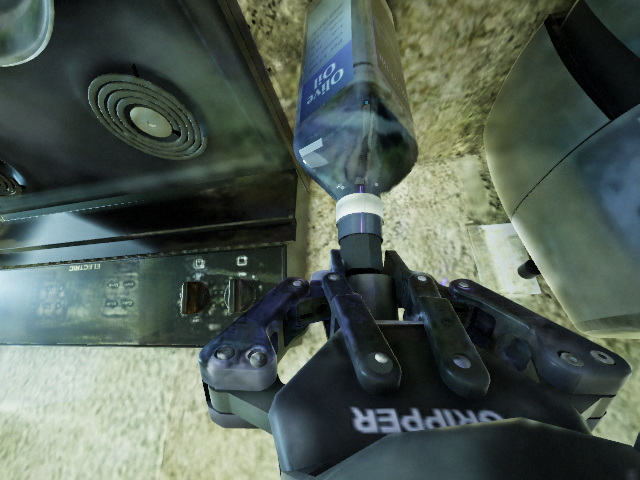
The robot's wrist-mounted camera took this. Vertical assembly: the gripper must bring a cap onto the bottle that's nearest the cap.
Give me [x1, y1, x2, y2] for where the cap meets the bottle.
[330, 250, 430, 350]
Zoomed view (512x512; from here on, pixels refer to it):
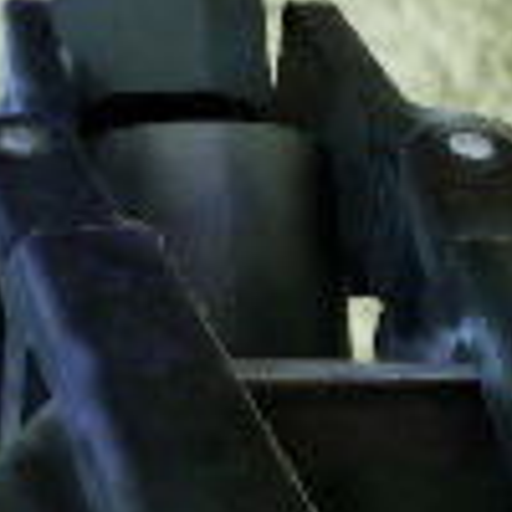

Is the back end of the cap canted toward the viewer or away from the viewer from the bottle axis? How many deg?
0°

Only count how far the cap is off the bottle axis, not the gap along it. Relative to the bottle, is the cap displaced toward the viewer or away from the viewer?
Away from the viewer

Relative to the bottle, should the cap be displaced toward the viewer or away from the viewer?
Toward the viewer
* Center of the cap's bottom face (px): (193, 159)
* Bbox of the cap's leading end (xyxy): [59, 119, 333, 192]
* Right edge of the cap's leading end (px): (332, 156)
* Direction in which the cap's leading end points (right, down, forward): [0.02, -0.91, 0.42]
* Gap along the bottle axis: 3.5 mm
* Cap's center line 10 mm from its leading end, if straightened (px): (198, 243)
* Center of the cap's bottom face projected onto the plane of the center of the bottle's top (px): (191, 131)
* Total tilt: 0°
